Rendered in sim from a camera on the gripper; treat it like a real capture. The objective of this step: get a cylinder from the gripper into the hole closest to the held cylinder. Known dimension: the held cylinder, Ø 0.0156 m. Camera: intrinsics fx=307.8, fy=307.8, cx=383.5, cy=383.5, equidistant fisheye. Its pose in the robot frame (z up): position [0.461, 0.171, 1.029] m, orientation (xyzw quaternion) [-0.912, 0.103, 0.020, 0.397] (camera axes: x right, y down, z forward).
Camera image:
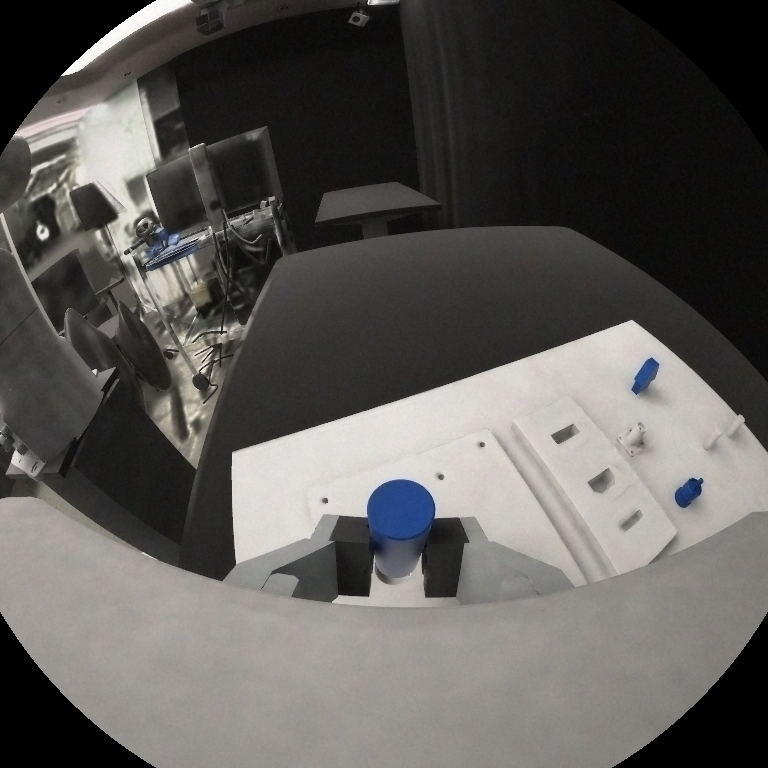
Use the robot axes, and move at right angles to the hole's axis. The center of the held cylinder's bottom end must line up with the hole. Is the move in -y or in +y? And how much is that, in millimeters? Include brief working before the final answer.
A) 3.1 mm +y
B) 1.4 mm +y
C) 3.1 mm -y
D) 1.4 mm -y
Move right ≈ -3.7 mm, along [0.99, -0.17, 0.00]
Move down in the image ≈ -2.5 mm, along [-0.17, -0.99, 0.00]
y: -3.7 × -0.17 + -2.5 × -0.99 = 3.1 mm
Final answer: A
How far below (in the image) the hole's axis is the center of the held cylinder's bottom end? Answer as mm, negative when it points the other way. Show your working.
Bottom at (396, 558), hole at (393, 567)
Gap along the axis ≈ 27.7 mm
Pushed straight in, it lands at (401, 572)
Its miss has a component of 5.3 px down in the image
Scale that way ≈ 2.08 px/mm
Offset = 5.3 / 2.08 = 2.5 mm
Final answer: 2.5
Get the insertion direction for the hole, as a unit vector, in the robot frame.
[0.00, 0.00, -1.00]
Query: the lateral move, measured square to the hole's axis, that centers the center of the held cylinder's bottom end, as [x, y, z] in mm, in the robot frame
[-3.2, 3.1, 0.0]
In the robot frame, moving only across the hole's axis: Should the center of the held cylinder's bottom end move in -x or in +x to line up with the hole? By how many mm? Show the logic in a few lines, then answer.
Move right ≈ -3.7 mm, along [0.99, -0.17, 0.00]
Move down in the image ≈ -2.5 mm, along [-0.17, -0.99, 0.00]
x: -3.7 × 0.99 + -2.5 × -0.17 = -3.2 mm
Final answer: 3.2 mm -x
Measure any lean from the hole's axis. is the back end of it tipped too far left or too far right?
right
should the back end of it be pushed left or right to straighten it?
left
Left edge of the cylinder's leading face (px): (375, 558)
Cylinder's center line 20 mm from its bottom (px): (398, 543)
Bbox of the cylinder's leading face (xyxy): [375, 538, 418, 578]
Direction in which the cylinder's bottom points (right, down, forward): [0.01, 0.72, 0.69]
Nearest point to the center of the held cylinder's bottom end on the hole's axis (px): (386, 552)
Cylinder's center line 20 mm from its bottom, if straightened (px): (391, 543)
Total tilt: 6°
